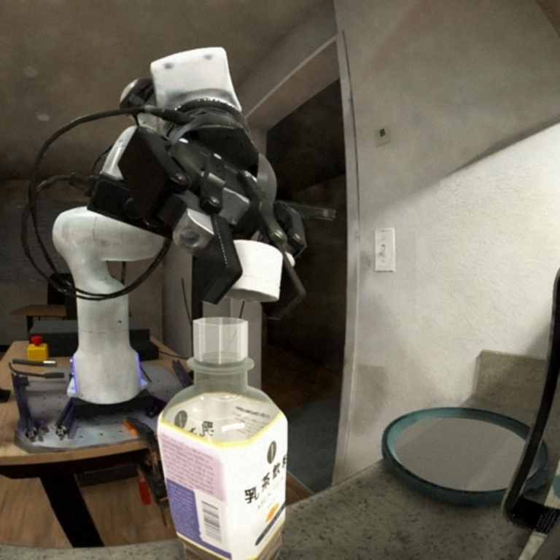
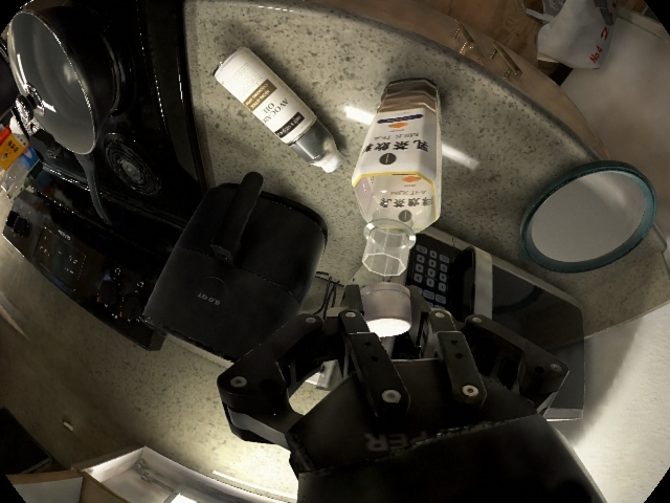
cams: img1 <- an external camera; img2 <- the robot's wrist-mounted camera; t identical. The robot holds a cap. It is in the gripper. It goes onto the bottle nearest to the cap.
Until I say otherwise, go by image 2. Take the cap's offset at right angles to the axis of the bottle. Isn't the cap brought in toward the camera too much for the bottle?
No
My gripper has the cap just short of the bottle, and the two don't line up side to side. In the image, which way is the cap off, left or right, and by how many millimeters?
Right, 3.7 mm
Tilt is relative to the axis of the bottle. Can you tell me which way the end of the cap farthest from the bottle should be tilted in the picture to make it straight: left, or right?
Left
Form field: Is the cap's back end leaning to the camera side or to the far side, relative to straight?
The back end leans 3° to the camera side.
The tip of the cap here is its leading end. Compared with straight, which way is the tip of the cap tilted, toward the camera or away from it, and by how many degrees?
Away from the camera, 3°
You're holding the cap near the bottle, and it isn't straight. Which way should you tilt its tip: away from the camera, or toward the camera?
toward
